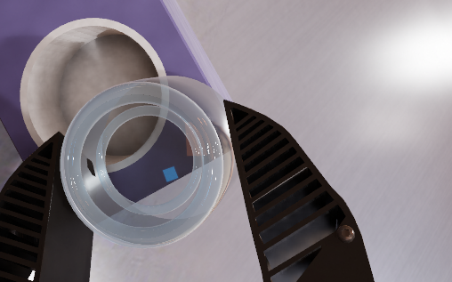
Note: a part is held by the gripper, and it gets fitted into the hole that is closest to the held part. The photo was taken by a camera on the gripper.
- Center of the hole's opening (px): (92, 96)
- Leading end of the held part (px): (171, 147)
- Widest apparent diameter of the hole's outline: 141 px
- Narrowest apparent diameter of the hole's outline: 134 px
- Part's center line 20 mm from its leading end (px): (158, 154)
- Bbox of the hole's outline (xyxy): [27, 25, 161, 166]
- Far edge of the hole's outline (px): (28, 112)
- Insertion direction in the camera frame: [0.14, -0.03, 0.99]
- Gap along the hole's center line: 2.9 mm
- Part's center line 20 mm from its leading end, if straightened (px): (157, 155)
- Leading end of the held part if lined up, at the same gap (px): (89, 96)
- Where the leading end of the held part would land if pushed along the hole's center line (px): (173, 146)

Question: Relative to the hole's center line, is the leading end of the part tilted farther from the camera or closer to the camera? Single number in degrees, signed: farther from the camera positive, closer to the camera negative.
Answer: 1

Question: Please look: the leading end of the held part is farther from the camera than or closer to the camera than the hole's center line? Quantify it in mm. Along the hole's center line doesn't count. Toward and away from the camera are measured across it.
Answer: 24.6 mm closer

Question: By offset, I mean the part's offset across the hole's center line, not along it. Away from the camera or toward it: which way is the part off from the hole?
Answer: toward
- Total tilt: 1°
